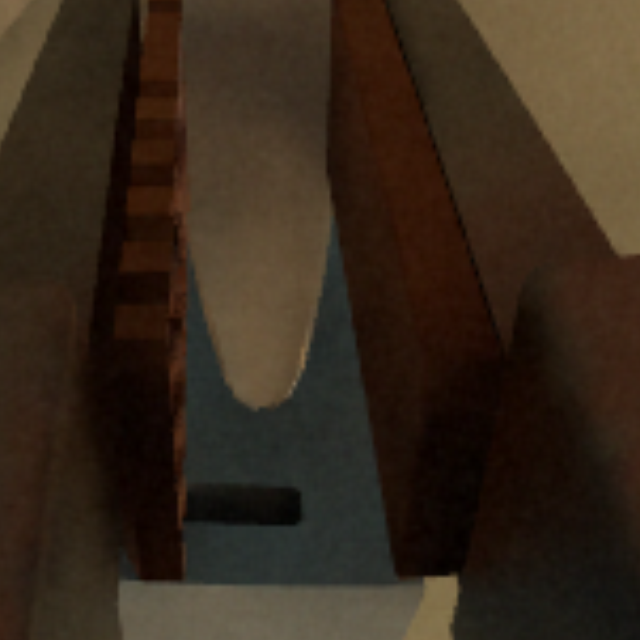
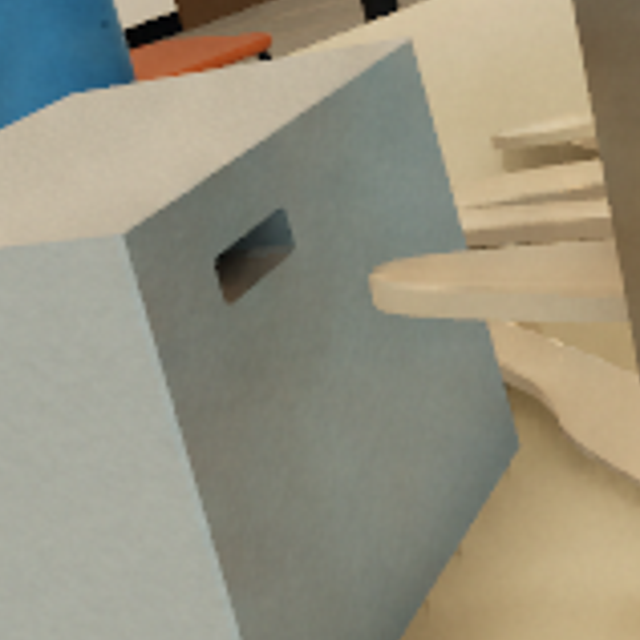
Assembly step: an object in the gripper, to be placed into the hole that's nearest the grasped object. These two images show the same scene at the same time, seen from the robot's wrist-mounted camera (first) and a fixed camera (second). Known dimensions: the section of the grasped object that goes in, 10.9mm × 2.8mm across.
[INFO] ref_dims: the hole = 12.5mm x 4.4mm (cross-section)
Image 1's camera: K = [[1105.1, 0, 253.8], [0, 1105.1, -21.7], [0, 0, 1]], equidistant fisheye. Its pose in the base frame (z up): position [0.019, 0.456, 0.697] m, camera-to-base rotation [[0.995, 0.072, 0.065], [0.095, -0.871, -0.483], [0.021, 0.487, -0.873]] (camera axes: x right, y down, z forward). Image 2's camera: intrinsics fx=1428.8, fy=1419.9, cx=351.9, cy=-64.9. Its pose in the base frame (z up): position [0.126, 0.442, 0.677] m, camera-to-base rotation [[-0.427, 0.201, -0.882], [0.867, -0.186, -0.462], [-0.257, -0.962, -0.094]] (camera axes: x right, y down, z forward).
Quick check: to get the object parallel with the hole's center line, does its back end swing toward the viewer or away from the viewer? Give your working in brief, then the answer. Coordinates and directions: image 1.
If it were straight, the object would be seen about 40° from end-on
It's seen about 44° from end-on
Its back end leans 44 - 40 = 4° away from the viewer, so its leading end points toward the viewer
Final answer: toward
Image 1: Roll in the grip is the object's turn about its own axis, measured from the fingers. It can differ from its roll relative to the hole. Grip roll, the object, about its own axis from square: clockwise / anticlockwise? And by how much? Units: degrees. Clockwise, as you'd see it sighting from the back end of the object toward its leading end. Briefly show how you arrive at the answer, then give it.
Across its leading end, its midline runs from (236, 401) to (289, 398)
Square in the fingers, that would run from (236, 400) to (289, 398)
So it's rolled about 0°
Final answer: 0°
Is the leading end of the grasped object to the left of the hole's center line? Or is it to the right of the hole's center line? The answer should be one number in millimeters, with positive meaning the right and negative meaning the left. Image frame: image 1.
1.3
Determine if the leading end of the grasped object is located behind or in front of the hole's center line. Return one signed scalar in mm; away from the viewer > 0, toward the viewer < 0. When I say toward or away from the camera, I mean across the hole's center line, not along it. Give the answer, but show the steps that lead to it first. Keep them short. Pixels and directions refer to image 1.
Image 1: leading end at (263, 399), hole at (231, 504)
Image 2: leading end at (373, 286), hole at (256, 254)
Let g be the gap along the axis, d the offset away from image 1's camera, and s the offset to the right in image 1
s ≈ 1.3 mm
In image 1 it looks 9.1 mm out along the axis: 0.56 g + 0.83 d - 0.01 s = 9.1
In image 2 it looks 9.3 mm out along the axis: 0.84 g + 0.11 d - 0.54 s = 9.3
Solving: g = 11.5 mm, d = 3.2 mm
Final answer: 3.2
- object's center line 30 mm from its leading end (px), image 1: (254, 87)
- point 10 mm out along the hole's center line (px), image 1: (241, 438)
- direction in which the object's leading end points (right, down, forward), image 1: [0.02, 0.92, 0.40]
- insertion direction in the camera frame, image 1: [-0.09, 0.87, 0.48]
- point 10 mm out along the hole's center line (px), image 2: (357, 244)
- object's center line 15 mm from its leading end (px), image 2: (553, 280)
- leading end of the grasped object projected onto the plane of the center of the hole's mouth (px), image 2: (256, 296)
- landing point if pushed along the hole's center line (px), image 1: (250, 477)
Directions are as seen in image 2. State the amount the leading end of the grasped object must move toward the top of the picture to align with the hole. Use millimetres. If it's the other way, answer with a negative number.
3.5
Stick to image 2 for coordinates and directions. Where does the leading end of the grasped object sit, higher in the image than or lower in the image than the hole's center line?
lower
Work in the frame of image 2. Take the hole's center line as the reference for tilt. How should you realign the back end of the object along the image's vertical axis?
Tilt it up
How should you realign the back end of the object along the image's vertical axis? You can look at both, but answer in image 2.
Tilt it up
